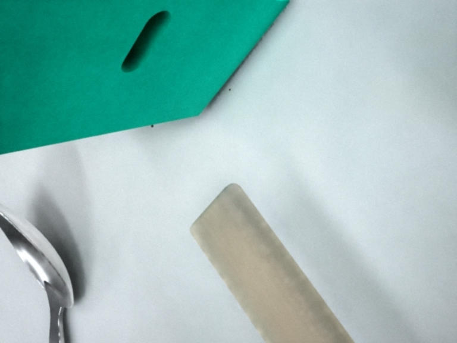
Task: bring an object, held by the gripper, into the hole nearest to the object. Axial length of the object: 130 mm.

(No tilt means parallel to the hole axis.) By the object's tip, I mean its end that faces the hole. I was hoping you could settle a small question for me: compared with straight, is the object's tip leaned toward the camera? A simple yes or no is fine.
No
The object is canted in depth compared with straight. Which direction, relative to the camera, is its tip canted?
Away from the camera
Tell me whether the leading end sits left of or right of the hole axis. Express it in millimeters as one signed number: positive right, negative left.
-7.3
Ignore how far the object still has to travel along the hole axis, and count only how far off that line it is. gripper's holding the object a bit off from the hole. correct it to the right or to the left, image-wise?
to the right
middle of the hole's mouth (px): (145, 43)
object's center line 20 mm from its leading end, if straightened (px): (281, 304)
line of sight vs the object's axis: 75°
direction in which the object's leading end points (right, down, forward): [-0.57, -0.77, 0.29]
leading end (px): (210, 205)
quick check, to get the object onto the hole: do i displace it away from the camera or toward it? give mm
toward the camera, 4.6 mm
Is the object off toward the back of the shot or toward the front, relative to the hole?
Toward the back
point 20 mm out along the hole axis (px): (210, 130)
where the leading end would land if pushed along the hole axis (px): (120, 77)
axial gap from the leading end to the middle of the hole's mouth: 29.3 mm
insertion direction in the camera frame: [-0.57, -0.78, 0.23]
